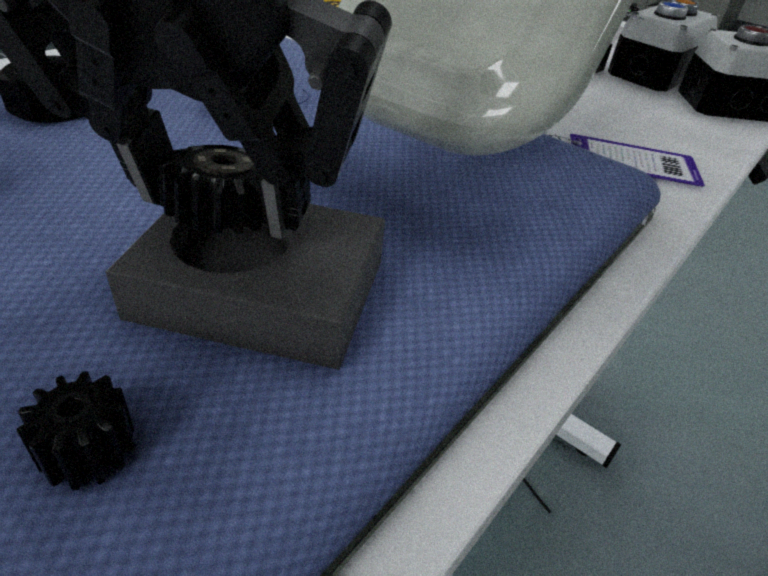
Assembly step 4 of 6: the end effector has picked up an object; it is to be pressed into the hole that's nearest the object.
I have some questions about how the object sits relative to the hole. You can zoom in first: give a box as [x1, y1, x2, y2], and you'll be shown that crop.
[90, 120, 310, 340]
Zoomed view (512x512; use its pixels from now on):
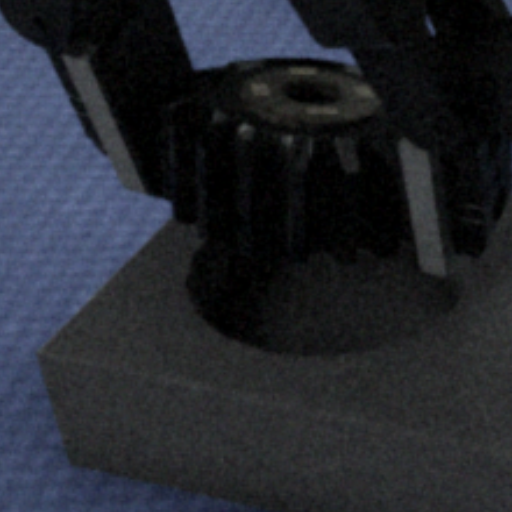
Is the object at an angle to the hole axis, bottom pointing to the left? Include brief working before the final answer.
Bottom at [309, 202]
20 mm back along its center line: [312, 104]
If it were straight, that would be at [298, 109]
The difference has a component of 14.1 px to the right
At about 5.65 px/mm, that's 14.1 / 5.65 = 2.5 mm
Its rear end leans asin(2.5 / 20) = 7° that way, so its bottom points to the left
Answer: Yes
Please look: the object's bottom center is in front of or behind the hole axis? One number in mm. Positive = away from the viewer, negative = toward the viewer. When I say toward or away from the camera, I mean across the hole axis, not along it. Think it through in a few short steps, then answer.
Bottom at [309, 202], hole at [331, 269]
Gap along the axis ≈ 10.4 mm
Pushed straight in, it lands at [315, 247]
Its miss has a component of 23.3 px away from the viewer
Scale that way ≈ 2.94 px/mm
Offset = 23.3 / 2.94 = 7.9 mm
Answer: +7.9
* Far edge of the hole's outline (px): [322, 195]
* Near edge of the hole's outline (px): [341, 355]
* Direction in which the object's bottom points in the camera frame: [-0.18, 0.83, 0.54]
